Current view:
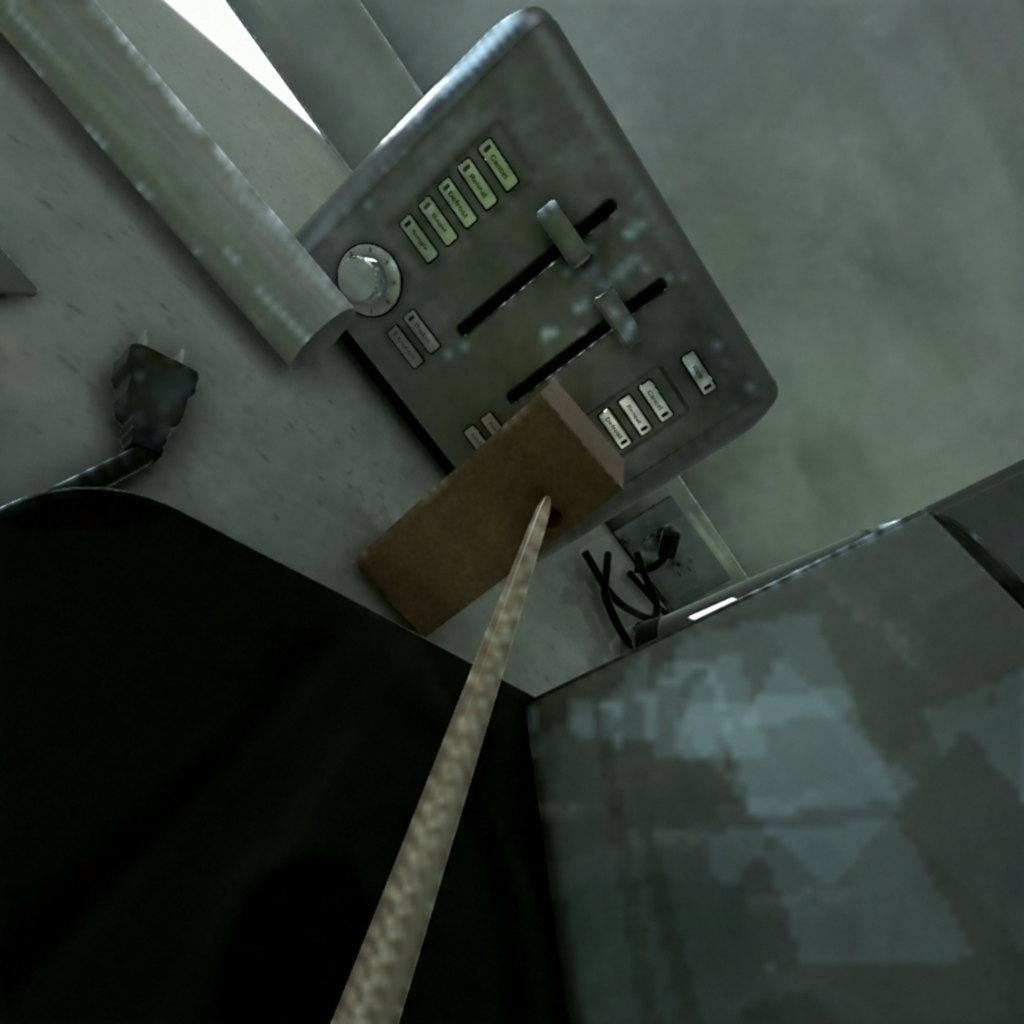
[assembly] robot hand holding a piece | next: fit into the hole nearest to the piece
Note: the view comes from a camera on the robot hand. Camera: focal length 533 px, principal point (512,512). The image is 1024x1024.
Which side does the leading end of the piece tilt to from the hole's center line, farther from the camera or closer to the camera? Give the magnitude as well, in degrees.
0°
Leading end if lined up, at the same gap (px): (551,519)
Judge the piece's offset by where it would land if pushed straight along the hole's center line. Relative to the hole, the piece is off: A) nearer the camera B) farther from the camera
A
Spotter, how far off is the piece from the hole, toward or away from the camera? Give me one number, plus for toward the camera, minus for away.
+7.5 mm
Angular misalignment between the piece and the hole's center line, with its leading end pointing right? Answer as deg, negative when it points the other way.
-2
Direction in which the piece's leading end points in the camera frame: [0.17, -0.35, 0.92]
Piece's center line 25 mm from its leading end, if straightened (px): (537,521)
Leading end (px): (547,498)
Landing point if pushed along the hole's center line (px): (547,497)
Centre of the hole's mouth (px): (551,518)
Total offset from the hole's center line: 8.7 mm
